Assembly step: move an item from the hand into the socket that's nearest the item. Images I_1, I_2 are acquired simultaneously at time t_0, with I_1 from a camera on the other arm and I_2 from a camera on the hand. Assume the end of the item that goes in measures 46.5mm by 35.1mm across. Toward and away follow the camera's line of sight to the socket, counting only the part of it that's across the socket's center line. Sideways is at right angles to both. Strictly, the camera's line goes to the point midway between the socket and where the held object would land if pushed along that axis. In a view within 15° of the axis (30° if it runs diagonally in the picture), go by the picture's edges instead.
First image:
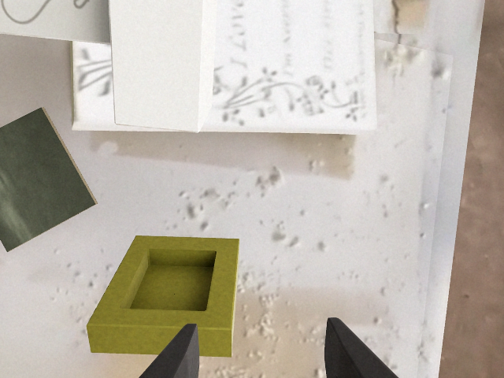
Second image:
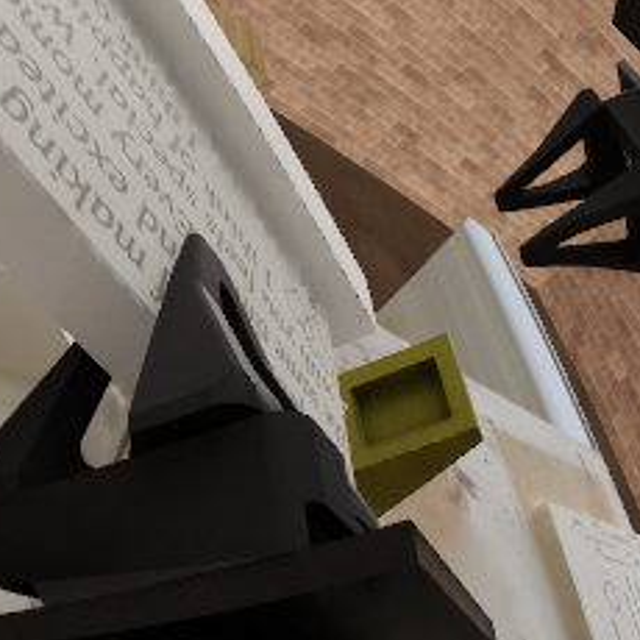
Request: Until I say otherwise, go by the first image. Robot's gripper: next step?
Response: Tilt the item's tail end 3.5° left, pivoting on its leading end. Move the item 2 mm left and 8 mm toward the camera. Then push it straight in.
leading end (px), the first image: (168, 115)
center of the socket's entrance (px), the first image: (173, 276)
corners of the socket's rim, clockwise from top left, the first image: (147, 248), (216, 250), (206, 311), (118, 308)
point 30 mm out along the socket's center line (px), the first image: (170, 226)
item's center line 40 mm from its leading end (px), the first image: (169, 22)
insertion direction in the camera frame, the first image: [-0.03, 0.92, 0.40]
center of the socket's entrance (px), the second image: (398, 402)
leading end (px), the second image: (325, 323)
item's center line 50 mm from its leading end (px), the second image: (279, 250)
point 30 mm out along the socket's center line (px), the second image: (380, 375)
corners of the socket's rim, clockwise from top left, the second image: (348, 388), (434, 355), (452, 416), (361, 450)
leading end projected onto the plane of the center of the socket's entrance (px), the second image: (385, 406)
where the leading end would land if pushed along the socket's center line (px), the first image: (177, 267)
